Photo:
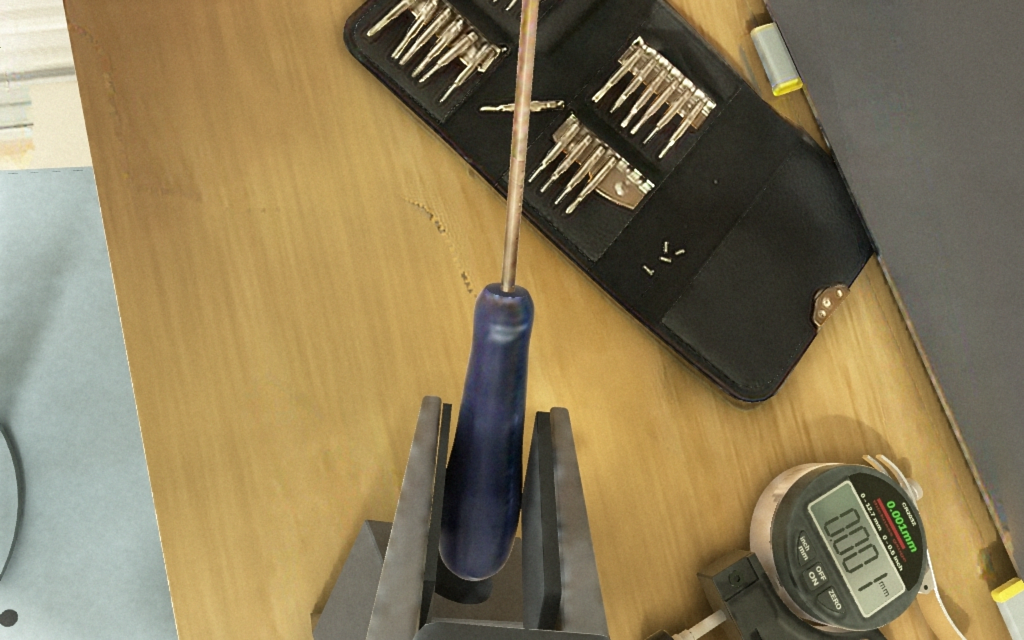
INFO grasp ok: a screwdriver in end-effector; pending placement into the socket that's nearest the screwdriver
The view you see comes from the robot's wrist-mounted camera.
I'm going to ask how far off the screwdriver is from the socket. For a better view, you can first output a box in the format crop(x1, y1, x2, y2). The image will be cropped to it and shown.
crop(280, 190, 730, 640)
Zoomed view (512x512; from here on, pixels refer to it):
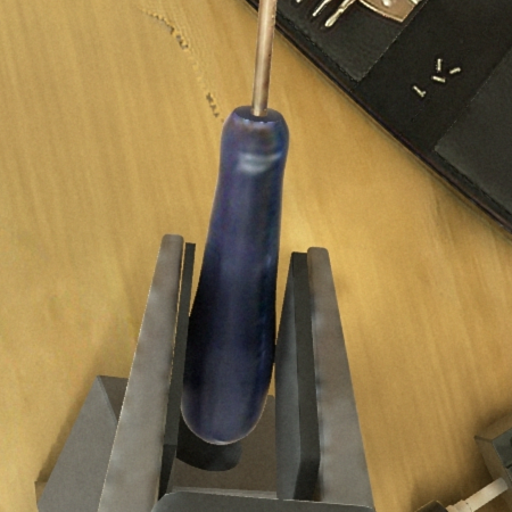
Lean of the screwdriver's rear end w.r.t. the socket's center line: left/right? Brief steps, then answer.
Leading end at x=218, y=431
50 mm back along its center line: x=241, y=216
If it were straight, that would be at x=322, y=230
The difference has a component of 77.8 px left
At about 5.2 px/mm, that's 77.8 / 5.2 = 15.0 mm
Its rear end leans asin(15.0 / 50) = 17° that way, so its leading end points right
Final answer: Left
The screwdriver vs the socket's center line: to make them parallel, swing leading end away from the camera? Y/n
No
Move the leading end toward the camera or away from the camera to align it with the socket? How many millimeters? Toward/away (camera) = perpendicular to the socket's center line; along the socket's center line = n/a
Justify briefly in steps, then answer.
Leading end at x=218, y=431, socket at x=196, y=435
Gap along the axis ≈ 12.0 mm
Pushed straight in, it lands at x=196, y=475
Its miss has a component of 35.2 px toward the camera
Scale that way ≈ 2.66 px/mm
Offset = 35.2 / 2.66 = 13.2 mm
Final answer: Away, 13.2 mm
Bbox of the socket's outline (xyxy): [150, 402, 242, 471]
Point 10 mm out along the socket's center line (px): x=214, y=400
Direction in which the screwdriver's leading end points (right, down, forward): [-0.10, 0.92, 0.37]
